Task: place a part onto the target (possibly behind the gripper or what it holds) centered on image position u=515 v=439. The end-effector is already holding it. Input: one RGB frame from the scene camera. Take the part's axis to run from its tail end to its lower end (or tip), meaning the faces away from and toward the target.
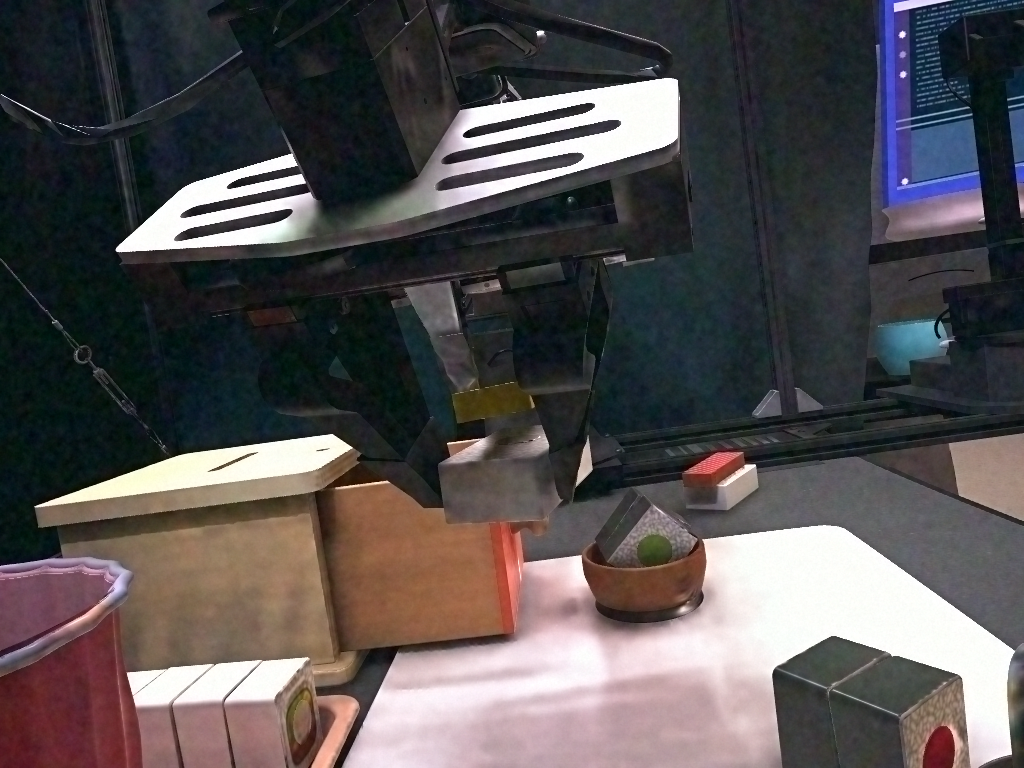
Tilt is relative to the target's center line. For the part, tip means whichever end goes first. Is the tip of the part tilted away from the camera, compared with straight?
No

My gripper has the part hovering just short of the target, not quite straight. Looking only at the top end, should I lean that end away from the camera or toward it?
Toward the camera.

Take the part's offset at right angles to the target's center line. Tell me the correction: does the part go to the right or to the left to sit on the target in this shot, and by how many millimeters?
To the right, 1.3 millimeters

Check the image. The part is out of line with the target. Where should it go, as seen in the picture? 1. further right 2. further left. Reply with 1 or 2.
1

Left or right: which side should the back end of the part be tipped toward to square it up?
Right

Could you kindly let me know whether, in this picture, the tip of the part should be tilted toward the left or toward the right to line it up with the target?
The tip should be tilted toward the left.
